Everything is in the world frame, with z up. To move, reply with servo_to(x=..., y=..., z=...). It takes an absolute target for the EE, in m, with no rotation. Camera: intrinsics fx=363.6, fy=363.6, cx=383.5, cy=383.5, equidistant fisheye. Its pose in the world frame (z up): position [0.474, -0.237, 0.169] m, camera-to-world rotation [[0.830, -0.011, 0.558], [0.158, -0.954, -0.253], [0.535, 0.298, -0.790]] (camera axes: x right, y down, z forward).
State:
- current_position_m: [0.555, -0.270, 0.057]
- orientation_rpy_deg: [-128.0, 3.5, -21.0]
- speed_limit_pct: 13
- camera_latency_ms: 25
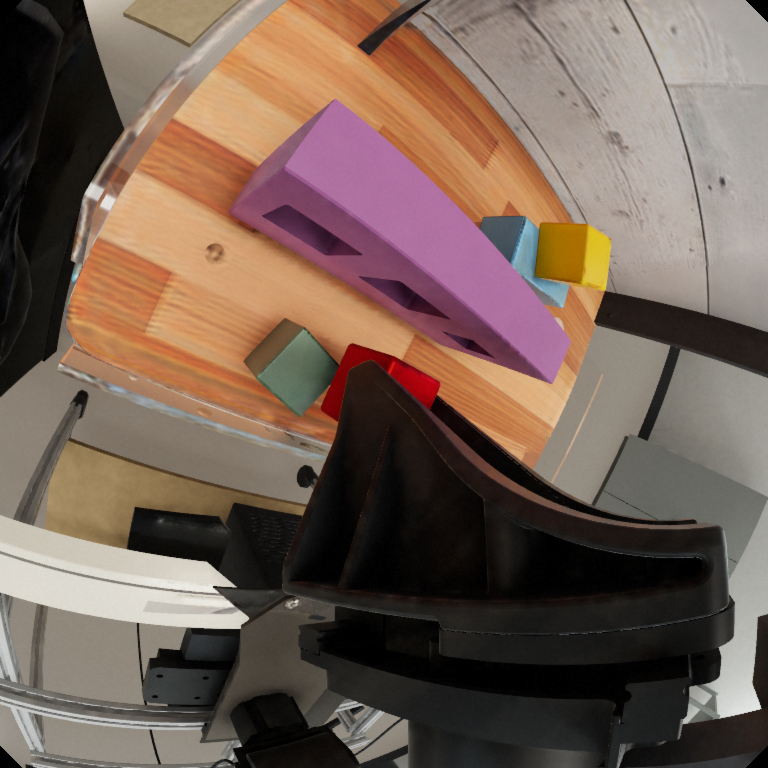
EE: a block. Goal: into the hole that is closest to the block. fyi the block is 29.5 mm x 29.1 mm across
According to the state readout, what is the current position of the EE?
[0.555, -0.270, 0.057]
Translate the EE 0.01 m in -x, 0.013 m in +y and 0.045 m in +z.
servo_to(x=0.545, y=-0.257, z=0.102)
